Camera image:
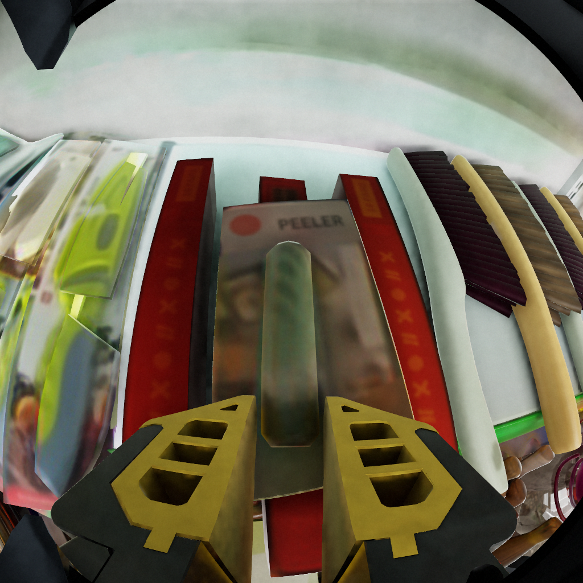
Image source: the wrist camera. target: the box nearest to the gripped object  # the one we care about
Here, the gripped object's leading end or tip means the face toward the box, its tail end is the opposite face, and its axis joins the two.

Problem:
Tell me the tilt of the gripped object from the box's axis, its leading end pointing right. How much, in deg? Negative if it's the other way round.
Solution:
+7
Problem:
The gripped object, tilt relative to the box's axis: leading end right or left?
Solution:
Right
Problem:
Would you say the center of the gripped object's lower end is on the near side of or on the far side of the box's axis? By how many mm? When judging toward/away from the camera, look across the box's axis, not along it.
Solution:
0.2 mm to the near side
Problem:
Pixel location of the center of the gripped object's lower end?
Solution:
(294, 320)
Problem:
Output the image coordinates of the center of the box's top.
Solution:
(292, 326)
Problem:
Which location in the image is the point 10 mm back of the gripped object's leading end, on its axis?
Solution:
(294, 308)
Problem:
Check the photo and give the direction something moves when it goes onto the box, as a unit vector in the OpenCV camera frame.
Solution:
[-0.13, 0.52, 0.84]
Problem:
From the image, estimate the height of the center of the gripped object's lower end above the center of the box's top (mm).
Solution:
6.4
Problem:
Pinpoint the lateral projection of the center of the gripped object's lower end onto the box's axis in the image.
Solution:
(294, 320)
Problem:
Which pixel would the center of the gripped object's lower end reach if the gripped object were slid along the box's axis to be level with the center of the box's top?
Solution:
(292, 327)
